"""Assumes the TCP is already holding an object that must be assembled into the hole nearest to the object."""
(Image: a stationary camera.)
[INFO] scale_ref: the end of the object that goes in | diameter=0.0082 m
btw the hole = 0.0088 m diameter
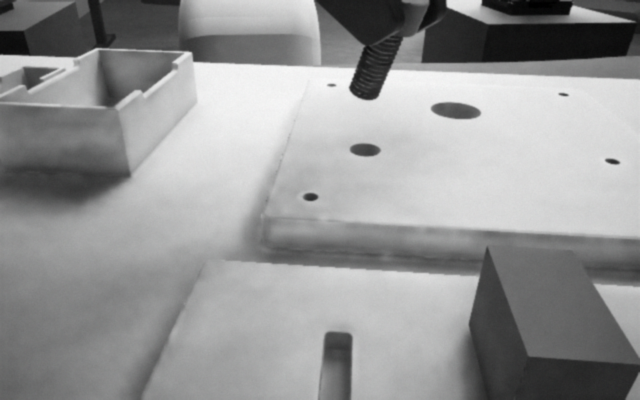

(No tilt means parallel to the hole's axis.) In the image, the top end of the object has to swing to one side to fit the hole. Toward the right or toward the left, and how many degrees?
Toward the left, 16°
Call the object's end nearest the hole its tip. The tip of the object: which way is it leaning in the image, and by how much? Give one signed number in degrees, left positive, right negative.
16°
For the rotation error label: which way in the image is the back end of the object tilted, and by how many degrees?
Right, 16°
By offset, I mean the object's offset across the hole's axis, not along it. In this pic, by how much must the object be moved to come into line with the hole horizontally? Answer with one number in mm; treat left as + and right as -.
-1.5 mm
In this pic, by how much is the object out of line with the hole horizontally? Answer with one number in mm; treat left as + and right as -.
+1.5 mm
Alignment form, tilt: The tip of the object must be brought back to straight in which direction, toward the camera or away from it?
The tip must be brought back 14° toward the camera.
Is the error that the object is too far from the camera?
No
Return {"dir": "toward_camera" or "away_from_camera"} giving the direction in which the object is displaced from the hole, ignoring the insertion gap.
{"dir": "toward_camera"}
